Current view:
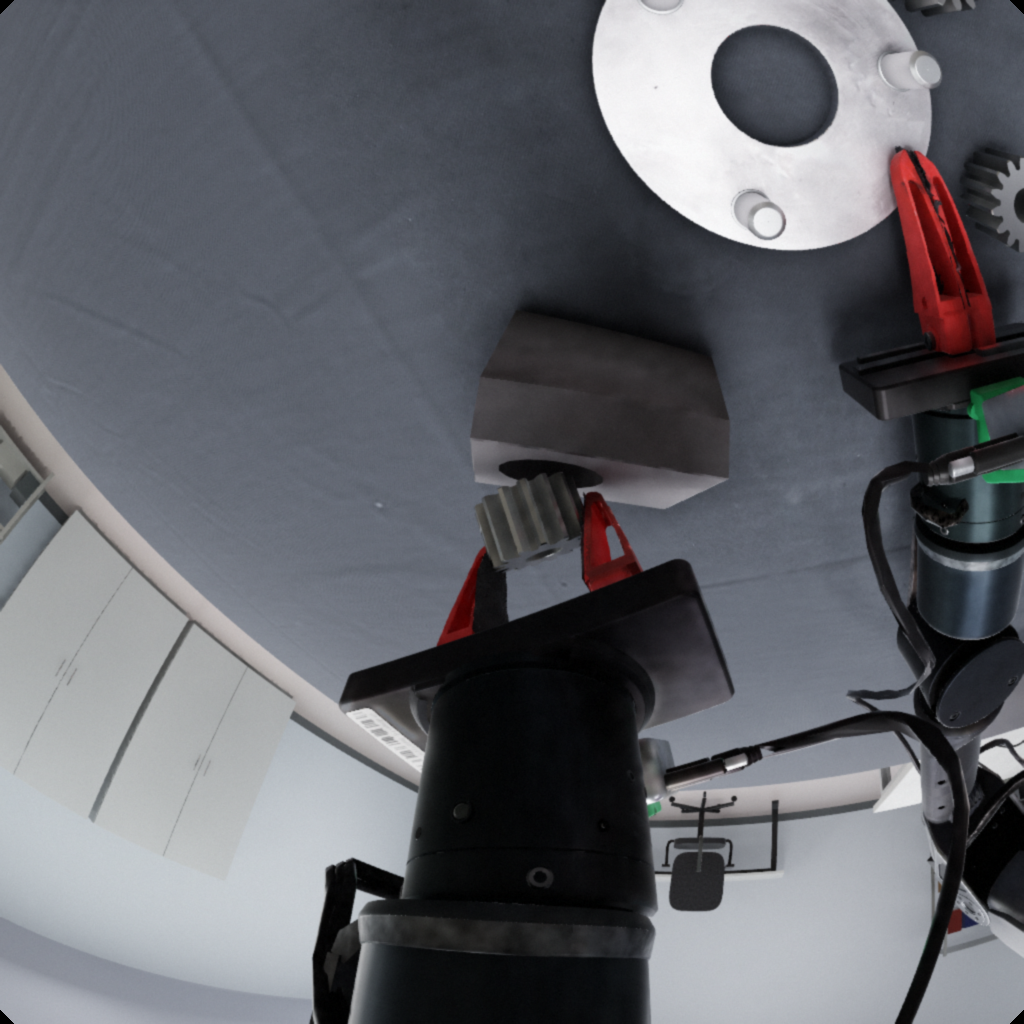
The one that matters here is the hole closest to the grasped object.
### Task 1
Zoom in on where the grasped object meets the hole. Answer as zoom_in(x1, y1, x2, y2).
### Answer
zoom_in(440, 390, 680, 630)
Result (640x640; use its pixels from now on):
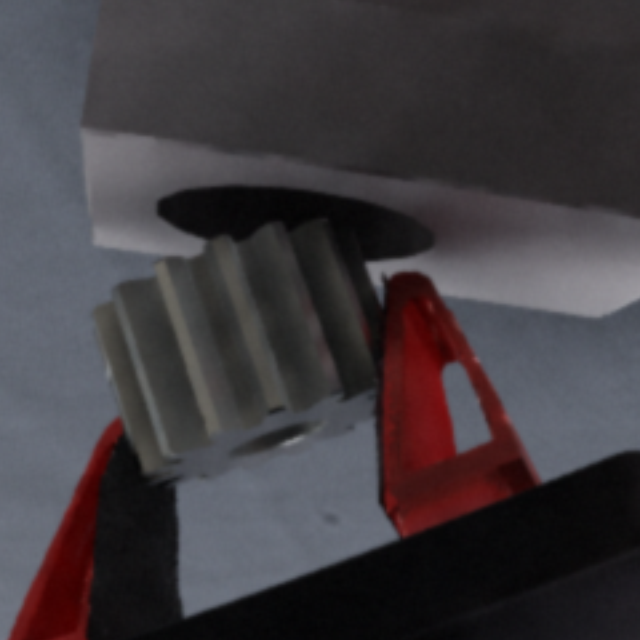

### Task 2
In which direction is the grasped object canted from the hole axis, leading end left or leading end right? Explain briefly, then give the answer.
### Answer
Leading end at [222, 280]
20 mm back along its center line: [265, 402]
If it were straight, that would be at [205, 410]
The difference has a component of 57.7 px right
At about 6.71 px/mm, that's 57.7 / 6.71 = 8.6 mm
Its rear end leans asin(8.6 / 20) = 25° that way, so its leading end points left
Final answer: Left

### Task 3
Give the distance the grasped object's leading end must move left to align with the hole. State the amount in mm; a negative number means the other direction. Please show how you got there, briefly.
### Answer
Leading end at [222, 280], hole at [295, 227]
Gap along the axis ≈ 9.4 mm
Pushed straight in, it lands at [230, 221]
Its miss has a component of 65.1 px left
Scale that way ≈ 6.54 px/mm
Offset = 65.1 / 6.54 = 10.0 mm
Final answer: -10.0

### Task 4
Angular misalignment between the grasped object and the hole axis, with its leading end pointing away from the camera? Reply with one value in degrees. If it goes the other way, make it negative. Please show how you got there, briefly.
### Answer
If it were straight, the grasped object would be seen about 79° from end-on
It's seen about 73° from end-on
Its rear end leans 79 - 73 = 6° toward the camera, so its leading end points away from the camera
Final answer: 6
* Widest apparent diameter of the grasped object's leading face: 276 px
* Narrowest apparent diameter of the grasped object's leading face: 80 px
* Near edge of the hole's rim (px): [304, 189]
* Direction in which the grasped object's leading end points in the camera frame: [-0.31, -0.91, 0.26]
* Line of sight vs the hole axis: 76 degrees
